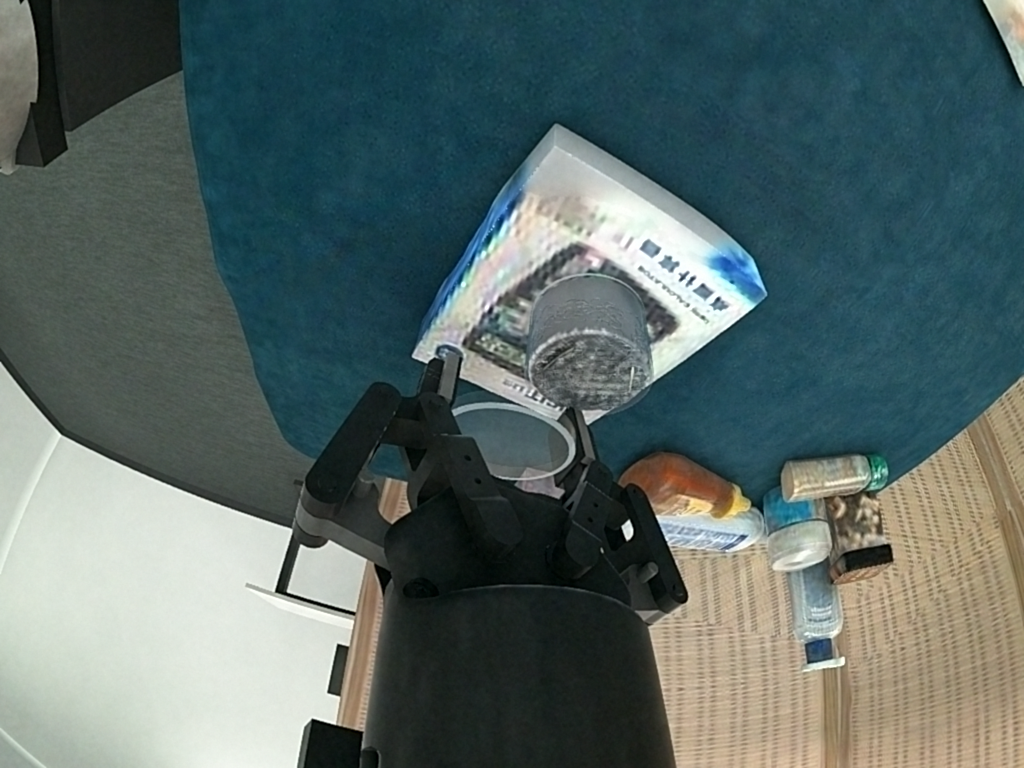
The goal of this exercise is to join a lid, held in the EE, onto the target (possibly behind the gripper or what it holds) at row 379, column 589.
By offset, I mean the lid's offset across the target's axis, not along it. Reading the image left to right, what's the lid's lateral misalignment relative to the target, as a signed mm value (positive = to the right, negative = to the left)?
-34.1 mm
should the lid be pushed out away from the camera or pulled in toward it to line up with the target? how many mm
pulled in toward the camera, 11.7 mm
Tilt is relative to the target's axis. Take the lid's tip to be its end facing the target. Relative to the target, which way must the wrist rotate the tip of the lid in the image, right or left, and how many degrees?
Left, 1.8 degrees
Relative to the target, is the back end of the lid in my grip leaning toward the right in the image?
No
